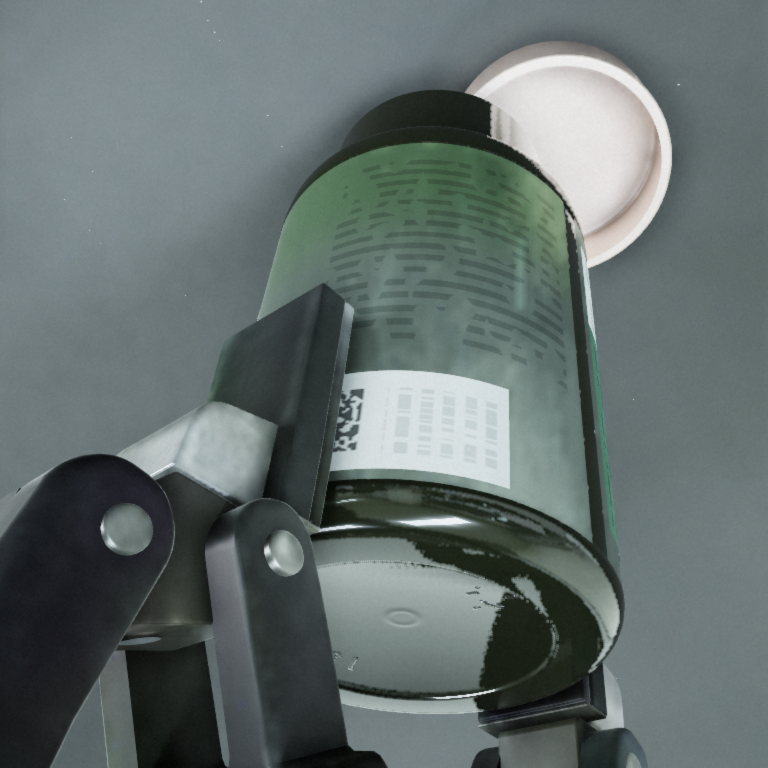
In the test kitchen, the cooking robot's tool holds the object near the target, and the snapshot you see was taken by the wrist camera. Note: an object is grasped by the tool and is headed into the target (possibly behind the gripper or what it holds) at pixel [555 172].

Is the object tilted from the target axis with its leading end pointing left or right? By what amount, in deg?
Right, 2 degrees
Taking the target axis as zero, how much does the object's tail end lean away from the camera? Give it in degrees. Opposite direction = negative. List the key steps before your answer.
Leading end at (437, 183)
50 mm back along its center line: (425, 334)
If it were straight, that would be at (426, 280)
The difference has a component of 58.0 px away from the camera
At about 4.67 px/mm, that's 58.0 / 4.67 = 12.4 mm
Its tail end leans asin(12.4 / 50) = 14° that way, so its leading end points towards the camera
So: 14
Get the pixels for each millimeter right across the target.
4.3
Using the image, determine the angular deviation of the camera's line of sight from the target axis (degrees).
20 degrees
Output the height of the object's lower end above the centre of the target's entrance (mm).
7.5 mm
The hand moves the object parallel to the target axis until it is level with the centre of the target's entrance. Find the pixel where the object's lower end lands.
(438, 172)
